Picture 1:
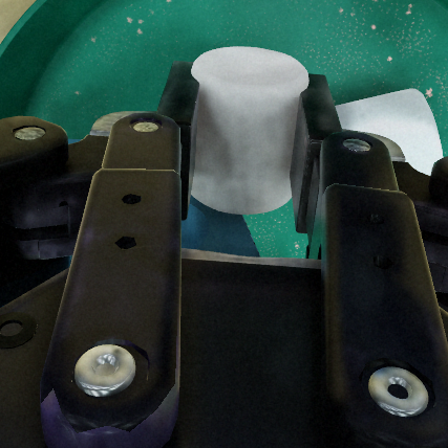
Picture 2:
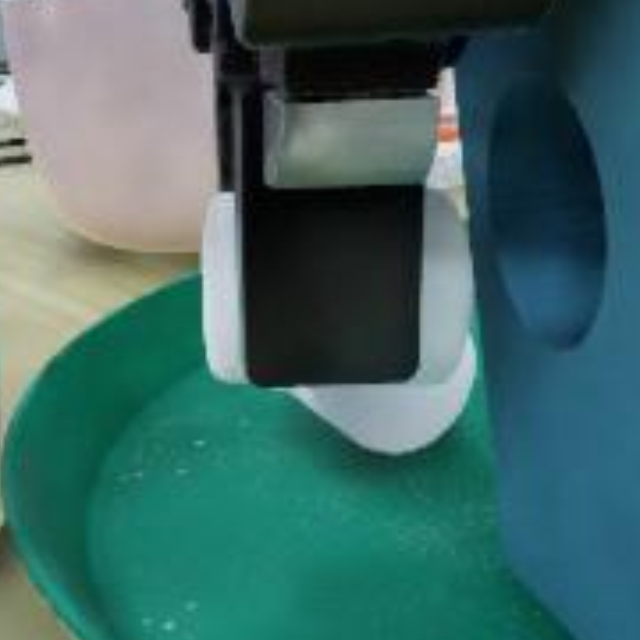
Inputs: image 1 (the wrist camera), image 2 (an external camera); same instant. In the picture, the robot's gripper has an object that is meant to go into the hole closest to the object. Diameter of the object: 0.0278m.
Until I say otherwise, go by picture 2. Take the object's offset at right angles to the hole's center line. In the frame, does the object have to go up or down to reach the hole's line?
It has to go up in the frame.

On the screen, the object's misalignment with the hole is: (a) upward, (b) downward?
(b) downward

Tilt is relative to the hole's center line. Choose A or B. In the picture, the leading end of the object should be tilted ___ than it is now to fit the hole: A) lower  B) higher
B

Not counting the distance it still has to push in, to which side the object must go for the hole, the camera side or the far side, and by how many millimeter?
To the camera side, 25.9 mm.

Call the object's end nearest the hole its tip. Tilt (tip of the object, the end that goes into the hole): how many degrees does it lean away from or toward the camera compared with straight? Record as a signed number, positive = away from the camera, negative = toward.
3°

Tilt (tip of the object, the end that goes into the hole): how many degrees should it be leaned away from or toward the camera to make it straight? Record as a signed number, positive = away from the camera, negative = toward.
-3°
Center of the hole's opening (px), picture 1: (139, 224)
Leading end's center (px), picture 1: (239, 185)
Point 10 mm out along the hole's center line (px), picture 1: (141, 184)
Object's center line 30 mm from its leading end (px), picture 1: (250, 74)
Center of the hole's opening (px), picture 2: (538, 212)
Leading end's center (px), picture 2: (441, 286)
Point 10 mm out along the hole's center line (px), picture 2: (448, 223)
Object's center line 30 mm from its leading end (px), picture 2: (226, 286)
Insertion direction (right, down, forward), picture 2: [0.99, -0.12, -0.08]
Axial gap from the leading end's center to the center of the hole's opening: 4.3 mm
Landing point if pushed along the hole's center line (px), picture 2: (472, 282)
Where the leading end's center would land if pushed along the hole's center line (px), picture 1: (238, 200)
